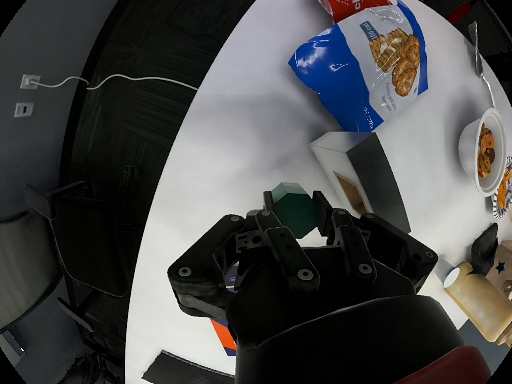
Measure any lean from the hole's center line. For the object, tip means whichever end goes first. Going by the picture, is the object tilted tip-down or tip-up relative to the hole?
tip-up

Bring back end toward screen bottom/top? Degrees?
Toward screen top, 7°

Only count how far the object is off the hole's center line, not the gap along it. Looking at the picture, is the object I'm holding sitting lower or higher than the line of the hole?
higher

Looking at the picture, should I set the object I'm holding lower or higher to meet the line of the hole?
lower

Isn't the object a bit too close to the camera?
Yes

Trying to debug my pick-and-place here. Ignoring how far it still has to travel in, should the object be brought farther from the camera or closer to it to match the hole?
Farther
